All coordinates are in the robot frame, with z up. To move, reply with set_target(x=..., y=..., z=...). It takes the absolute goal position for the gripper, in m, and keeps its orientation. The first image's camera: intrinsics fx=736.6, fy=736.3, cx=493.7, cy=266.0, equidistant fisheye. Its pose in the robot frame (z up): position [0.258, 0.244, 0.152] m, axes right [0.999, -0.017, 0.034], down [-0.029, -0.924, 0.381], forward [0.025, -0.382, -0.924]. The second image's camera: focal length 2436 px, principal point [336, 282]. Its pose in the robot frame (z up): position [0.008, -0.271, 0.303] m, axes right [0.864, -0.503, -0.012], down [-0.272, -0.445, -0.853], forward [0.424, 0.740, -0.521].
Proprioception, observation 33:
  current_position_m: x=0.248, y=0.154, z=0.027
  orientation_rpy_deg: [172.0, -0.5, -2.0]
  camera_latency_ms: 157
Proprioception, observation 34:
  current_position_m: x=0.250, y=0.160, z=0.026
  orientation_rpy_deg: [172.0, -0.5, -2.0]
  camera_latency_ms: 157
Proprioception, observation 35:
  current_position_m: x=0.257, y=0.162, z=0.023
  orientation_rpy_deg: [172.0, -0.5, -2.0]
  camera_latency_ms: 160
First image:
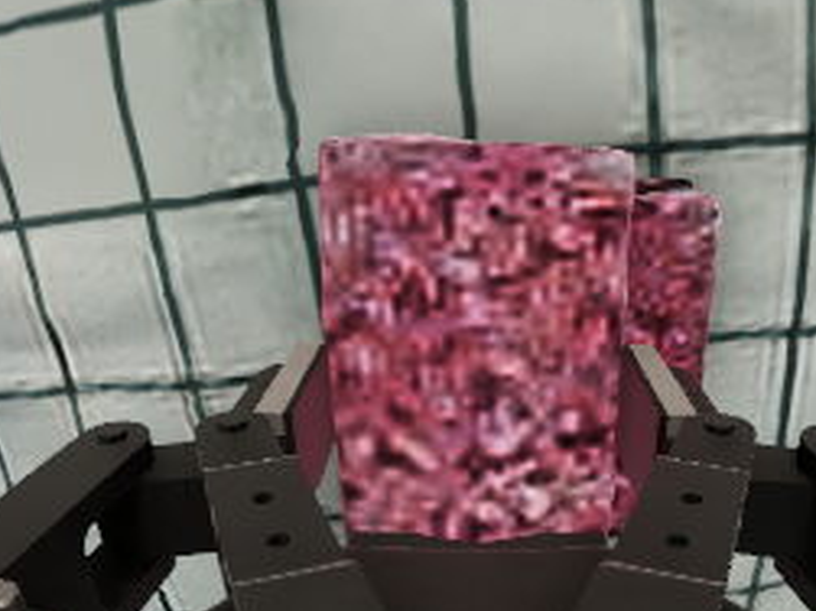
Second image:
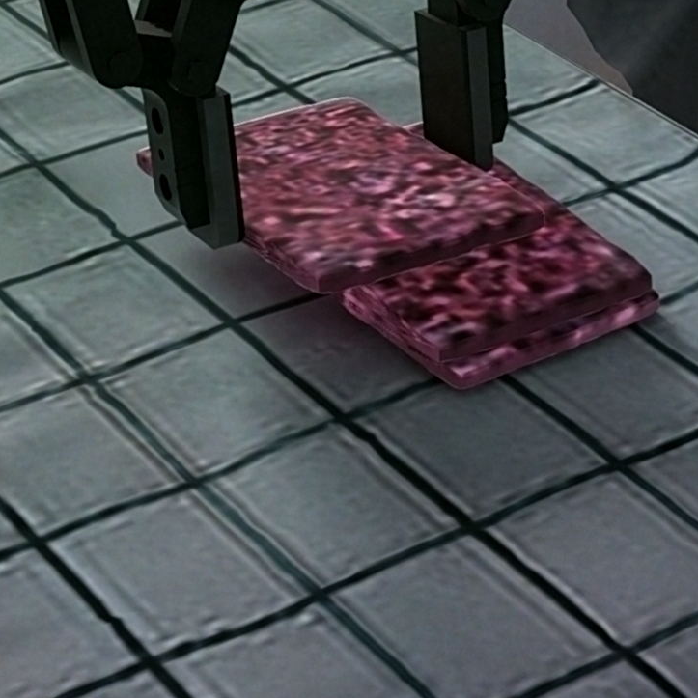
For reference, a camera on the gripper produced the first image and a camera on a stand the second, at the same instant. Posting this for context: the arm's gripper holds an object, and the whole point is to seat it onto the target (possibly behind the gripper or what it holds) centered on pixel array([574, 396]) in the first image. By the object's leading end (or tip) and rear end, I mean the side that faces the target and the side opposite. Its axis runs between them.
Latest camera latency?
160 ms
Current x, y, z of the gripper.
x=0.257, y=0.162, z=0.023
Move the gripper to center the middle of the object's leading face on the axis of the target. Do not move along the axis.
set_target(x=0.279, y=0.150, z=0.023)
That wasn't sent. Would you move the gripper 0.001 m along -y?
set_target(x=0.257, y=0.161, z=0.023)
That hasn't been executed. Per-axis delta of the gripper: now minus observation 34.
x=0.007, y=0.002, z=-0.003
